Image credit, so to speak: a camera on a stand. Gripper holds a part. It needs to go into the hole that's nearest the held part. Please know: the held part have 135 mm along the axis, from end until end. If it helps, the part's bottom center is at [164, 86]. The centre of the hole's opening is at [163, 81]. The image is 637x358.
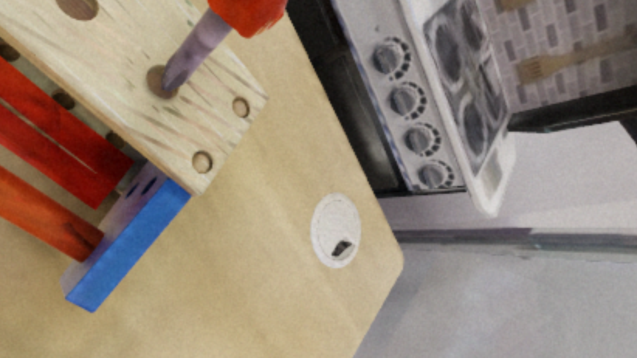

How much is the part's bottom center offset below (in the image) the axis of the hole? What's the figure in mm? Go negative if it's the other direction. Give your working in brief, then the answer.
Bottom at [164, 86], hole at [163, 81]
Gap along the axis ≈ 1.4 mm
Pushed straight in, it lands at [163, 87]
Its miss has a component of 6.2 px down in the image
Scale that way ≈ 2.24 px/mm
Offset = 6.2 / 2.24 = 2.8 mm
=> 2.8

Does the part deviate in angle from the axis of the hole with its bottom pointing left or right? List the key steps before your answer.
Bottom at [164, 86]
50 mm back along its center line: [227, 9]
If it were straight, that would be at [221, 25]
The difference has a component of 8.0 px right
At about 3.15 px/mm, that's 8.0 / 3.15 = 2.5 mm
Its tail end leans asin(2.5 / 50) = 3° that way, so its bottom points left
=> left

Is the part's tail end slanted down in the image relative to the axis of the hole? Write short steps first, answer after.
Bottom at [164, 86]
50 mm back along its center line: [227, 9]
If it were straight, that would be at [221, 25]
The difference has a component of 19.7 px up in the image
At about 3.22 px/mm, that's 19.7 / 3.22 = 6.1 mm
Its tail end leans asin(6.1 / 50) = 7° that way, so its bottom points down in the image
=> no

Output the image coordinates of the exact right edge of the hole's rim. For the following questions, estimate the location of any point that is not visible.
[179, 85]

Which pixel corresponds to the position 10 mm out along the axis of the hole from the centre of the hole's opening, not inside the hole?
[171, 72]

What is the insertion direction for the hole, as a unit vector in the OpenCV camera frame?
[-0.57, 0.04, 0.82]

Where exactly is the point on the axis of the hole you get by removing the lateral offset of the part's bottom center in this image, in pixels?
[164, 80]
